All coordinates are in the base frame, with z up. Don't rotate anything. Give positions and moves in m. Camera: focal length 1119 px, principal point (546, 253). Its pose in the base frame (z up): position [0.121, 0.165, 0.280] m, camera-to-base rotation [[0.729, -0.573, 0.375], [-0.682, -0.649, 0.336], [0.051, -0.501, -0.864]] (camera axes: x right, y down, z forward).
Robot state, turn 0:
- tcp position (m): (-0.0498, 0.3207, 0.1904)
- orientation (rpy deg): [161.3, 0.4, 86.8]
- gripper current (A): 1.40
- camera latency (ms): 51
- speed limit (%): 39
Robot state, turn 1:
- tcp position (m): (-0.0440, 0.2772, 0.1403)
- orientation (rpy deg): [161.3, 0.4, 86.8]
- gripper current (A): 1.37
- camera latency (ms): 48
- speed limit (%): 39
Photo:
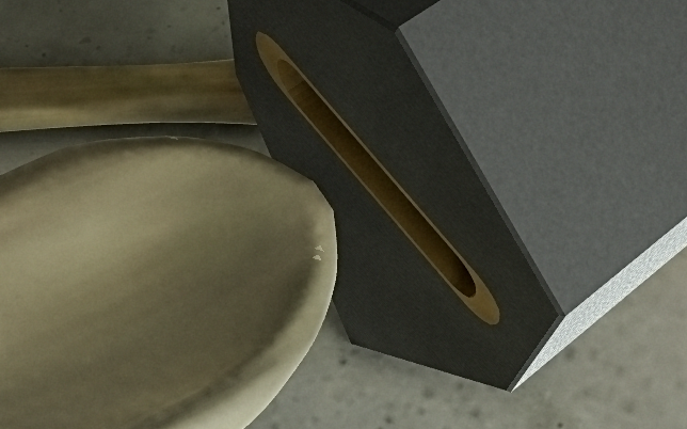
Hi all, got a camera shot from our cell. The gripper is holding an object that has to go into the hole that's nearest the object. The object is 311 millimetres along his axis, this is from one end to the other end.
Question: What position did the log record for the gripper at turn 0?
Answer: (-0.0498, 0.3207, 0.1904)
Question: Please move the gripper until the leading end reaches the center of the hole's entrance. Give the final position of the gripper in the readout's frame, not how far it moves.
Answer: (-0.0339, 0.2762, 0.1383)
